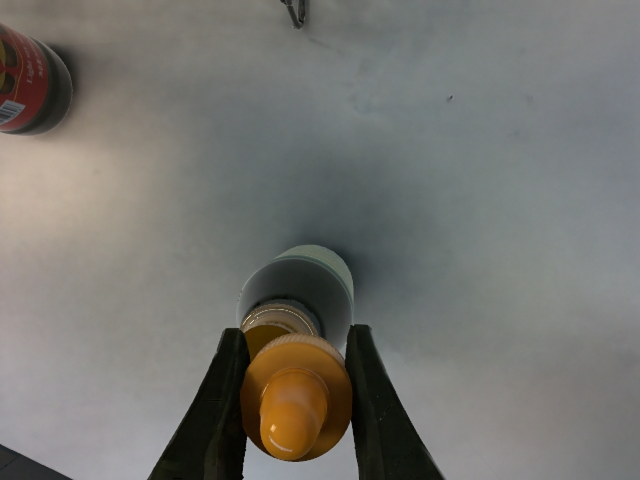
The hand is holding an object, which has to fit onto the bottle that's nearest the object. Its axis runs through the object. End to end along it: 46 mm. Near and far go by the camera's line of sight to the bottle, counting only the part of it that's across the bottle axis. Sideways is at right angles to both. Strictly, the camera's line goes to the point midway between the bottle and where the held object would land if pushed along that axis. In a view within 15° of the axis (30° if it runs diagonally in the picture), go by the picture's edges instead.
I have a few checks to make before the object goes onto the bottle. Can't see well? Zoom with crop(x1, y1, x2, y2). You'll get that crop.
crop(200, 260, 420, 480)
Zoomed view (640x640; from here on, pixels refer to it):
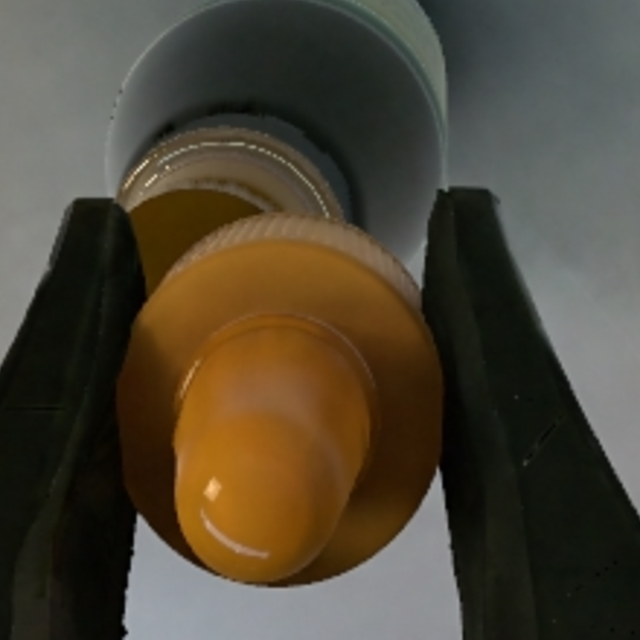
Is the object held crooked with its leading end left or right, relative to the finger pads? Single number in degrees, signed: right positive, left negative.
1.0
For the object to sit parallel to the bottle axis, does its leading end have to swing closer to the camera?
yes
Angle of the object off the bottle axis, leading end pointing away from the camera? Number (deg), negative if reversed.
10.3
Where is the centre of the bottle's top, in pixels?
[198, 297]
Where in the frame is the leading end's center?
[288, 365]
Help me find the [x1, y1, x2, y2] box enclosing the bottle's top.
[89, 189, 308, 405]
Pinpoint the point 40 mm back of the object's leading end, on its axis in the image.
[259, 487]
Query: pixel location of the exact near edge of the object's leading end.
[349, 223]
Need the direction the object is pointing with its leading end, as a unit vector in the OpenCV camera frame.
[0.01, 0.10, 0.99]
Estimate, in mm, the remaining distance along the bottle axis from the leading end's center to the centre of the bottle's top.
14.4 mm
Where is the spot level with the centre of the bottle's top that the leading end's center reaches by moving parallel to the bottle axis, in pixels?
[303, 316]
